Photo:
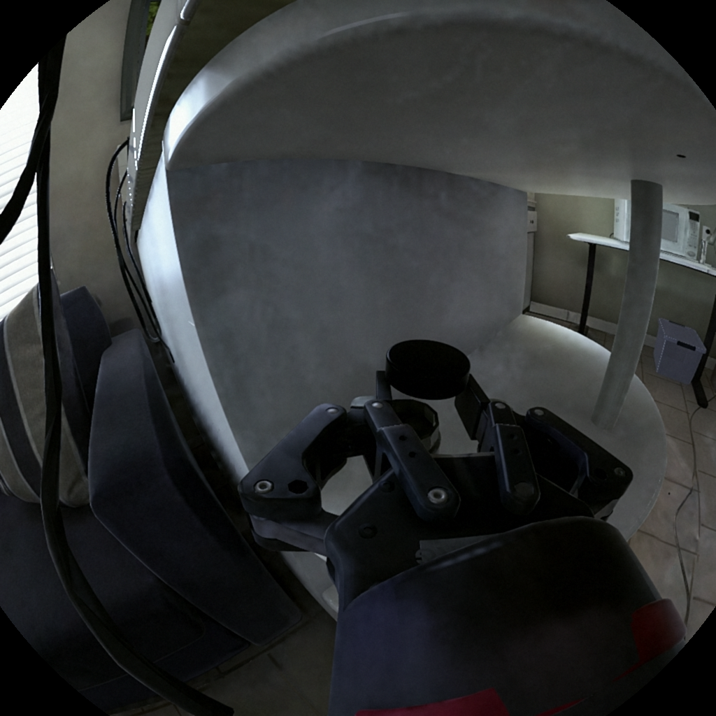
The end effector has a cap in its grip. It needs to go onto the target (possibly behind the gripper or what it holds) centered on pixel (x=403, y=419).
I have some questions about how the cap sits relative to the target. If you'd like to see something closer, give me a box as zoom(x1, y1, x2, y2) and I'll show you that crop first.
zoom(340, 280, 530, 470)
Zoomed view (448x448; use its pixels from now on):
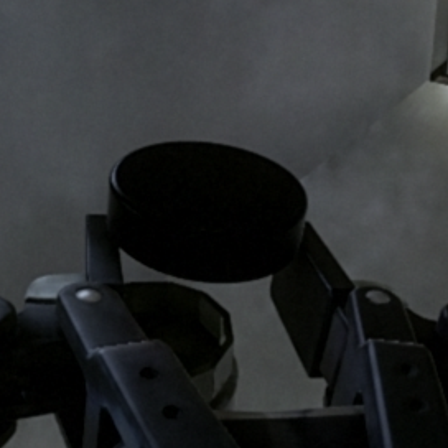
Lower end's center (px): (203, 227)
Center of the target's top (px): (150, 329)
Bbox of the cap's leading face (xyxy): [106, 181, 299, 284]
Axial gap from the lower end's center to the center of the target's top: 19.8 mm
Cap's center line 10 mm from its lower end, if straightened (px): (204, 188)
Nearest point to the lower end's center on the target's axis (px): (149, 257)
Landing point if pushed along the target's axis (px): (201, 296)

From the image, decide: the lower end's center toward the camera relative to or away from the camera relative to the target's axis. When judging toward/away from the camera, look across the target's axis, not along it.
Away

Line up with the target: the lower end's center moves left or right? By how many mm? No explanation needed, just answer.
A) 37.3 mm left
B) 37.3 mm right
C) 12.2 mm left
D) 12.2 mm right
C

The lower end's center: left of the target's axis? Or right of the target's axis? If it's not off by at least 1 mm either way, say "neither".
Right

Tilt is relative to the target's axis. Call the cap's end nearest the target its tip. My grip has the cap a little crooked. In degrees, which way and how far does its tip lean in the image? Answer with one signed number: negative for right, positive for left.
6.4°

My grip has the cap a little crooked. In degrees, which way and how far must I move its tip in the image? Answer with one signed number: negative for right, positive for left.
-6.4°
